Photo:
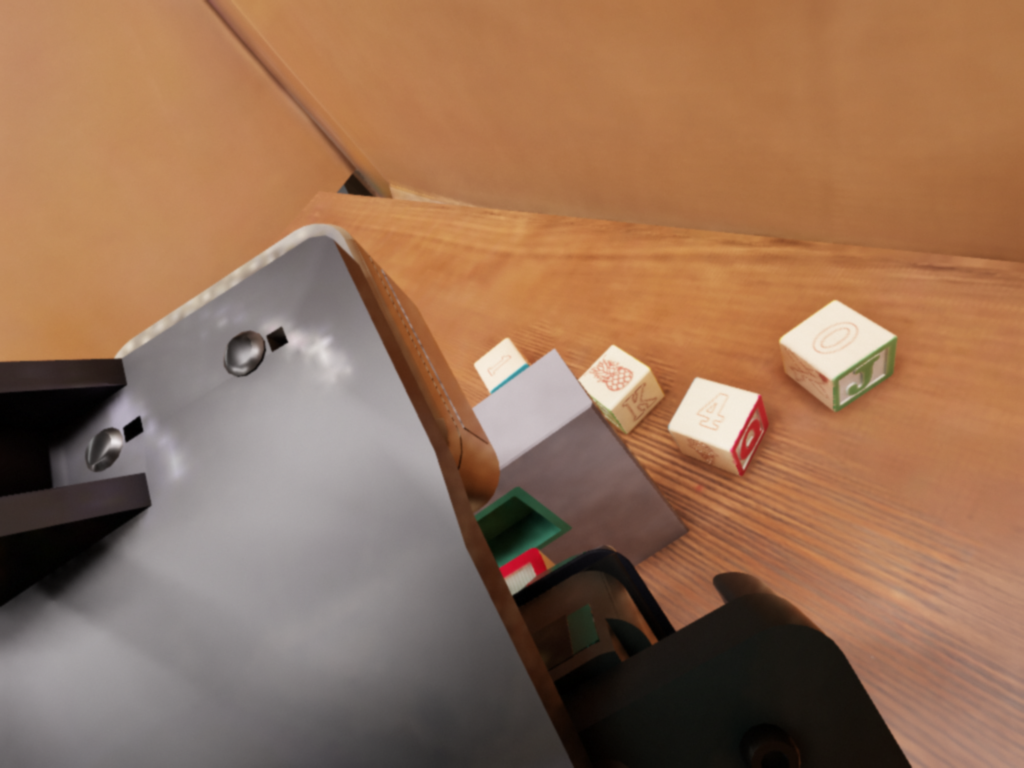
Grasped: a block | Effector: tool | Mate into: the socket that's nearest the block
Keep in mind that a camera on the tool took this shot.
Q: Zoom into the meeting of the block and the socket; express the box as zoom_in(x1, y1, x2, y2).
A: zoom_in(350, 390, 610, 650)
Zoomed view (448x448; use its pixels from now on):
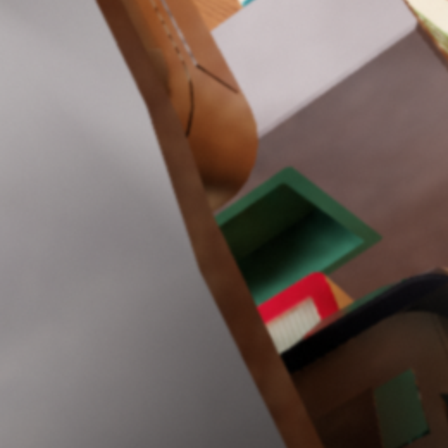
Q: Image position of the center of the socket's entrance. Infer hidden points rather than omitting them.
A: (257, 261)
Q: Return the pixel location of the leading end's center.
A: (287, 337)
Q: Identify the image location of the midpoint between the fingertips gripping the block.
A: (309, 382)
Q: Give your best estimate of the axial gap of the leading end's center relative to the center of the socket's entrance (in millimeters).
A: 18
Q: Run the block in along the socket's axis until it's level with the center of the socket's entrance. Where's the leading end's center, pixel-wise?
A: (255, 254)
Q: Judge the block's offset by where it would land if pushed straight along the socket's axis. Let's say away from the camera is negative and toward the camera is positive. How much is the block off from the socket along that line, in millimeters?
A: +3 mm
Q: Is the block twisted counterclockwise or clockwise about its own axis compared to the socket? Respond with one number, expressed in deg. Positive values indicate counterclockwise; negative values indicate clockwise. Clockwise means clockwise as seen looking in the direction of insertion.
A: -4
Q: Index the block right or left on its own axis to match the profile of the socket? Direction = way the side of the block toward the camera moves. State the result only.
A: left
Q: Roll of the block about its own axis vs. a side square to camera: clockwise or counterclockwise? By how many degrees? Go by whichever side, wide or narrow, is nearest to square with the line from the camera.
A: 17 degrees counterclockwise
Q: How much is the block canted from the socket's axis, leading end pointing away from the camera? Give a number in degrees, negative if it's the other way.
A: 3
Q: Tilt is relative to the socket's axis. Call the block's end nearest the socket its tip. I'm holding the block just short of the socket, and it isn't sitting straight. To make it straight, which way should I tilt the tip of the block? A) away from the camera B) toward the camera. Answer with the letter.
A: B
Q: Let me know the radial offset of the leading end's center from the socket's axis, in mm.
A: 3
